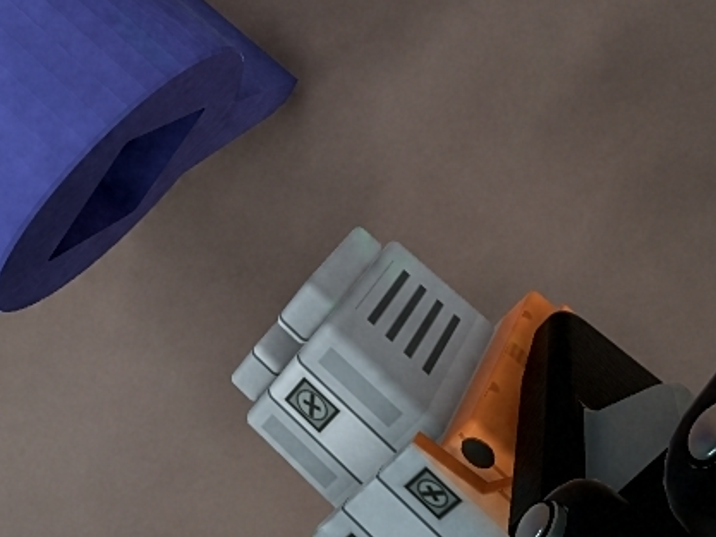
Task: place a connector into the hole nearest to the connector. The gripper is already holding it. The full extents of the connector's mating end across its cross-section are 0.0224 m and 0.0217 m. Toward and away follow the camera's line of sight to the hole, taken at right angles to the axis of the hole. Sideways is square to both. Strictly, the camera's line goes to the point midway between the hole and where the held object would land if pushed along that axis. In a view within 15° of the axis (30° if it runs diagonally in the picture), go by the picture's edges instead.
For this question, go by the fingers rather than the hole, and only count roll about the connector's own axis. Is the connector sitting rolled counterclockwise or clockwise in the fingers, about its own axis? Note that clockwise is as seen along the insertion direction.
Counterclockwise
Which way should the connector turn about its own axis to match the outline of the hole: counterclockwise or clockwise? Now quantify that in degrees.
Clockwise, 12 deg
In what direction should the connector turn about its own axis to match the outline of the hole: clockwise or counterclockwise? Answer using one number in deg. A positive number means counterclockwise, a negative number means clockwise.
-12
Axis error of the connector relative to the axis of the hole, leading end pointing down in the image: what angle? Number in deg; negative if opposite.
0
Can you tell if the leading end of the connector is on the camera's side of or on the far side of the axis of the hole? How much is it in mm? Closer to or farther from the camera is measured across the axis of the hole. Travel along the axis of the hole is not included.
Camera's side, 6.9 mm
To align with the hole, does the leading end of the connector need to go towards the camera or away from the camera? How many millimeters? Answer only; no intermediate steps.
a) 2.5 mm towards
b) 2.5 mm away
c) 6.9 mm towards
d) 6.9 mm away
d
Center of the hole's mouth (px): [130, 180]
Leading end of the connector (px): [294, 300]
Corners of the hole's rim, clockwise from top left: [126, 142], [207, 106], [134, 211], [45, 263]
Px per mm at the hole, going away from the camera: 1.7
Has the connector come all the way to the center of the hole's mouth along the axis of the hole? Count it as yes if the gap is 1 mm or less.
No
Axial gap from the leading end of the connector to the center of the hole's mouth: 29.5 mm
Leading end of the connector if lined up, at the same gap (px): [280, 318]
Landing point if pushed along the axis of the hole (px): [136, 157]
